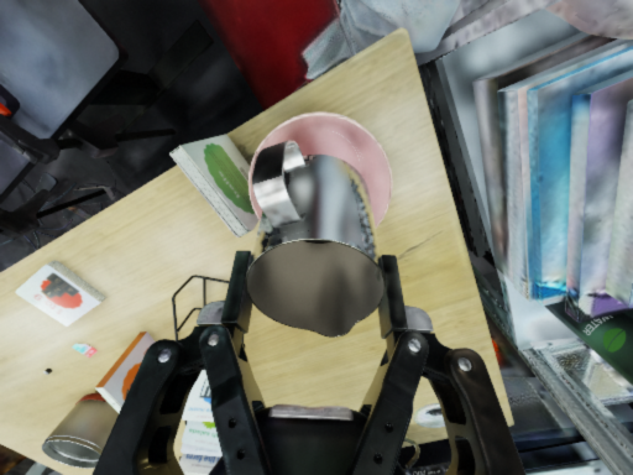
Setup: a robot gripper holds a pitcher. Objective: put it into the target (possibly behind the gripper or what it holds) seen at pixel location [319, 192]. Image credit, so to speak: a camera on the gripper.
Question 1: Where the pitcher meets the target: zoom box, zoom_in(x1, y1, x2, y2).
zoom_in(190, 100, 480, 390)
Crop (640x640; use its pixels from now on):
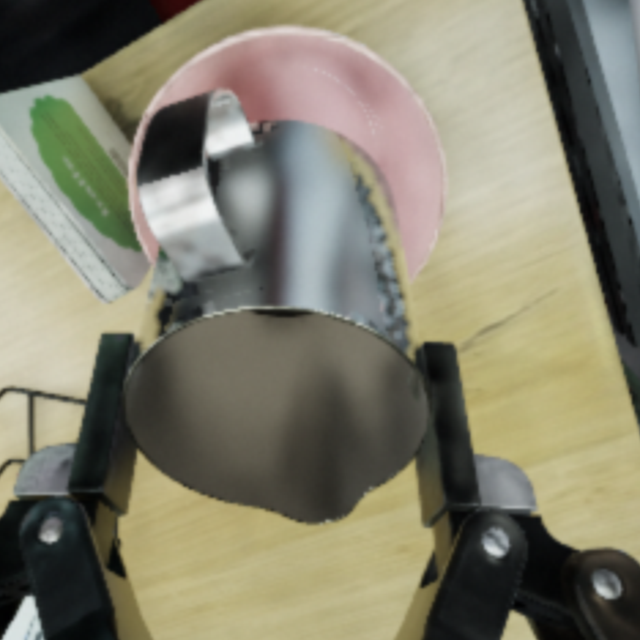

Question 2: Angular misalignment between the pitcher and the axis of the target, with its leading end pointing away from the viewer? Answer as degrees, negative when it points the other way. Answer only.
-11

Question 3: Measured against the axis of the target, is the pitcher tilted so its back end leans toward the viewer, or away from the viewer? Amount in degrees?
11° away

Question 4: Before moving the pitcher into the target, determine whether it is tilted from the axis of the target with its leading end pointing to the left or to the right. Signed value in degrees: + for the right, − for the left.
-1

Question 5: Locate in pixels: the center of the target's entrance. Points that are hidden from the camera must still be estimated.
(286, 204)

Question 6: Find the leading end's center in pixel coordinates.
(283, 230)

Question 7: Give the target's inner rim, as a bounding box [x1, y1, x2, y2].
[132, 35, 443, 336]

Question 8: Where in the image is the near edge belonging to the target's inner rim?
(299, 33)

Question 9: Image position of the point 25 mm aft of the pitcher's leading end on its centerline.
(281, 273)

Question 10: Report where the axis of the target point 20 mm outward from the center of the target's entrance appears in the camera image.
(285, 221)

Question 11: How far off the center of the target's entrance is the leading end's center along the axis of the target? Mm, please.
Unclear from this far: probably 28 to 51 mm. A closer look would settle it.

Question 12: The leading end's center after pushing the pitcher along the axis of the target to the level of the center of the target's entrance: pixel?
(285, 203)

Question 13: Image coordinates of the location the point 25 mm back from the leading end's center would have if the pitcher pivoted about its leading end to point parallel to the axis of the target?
(281, 259)
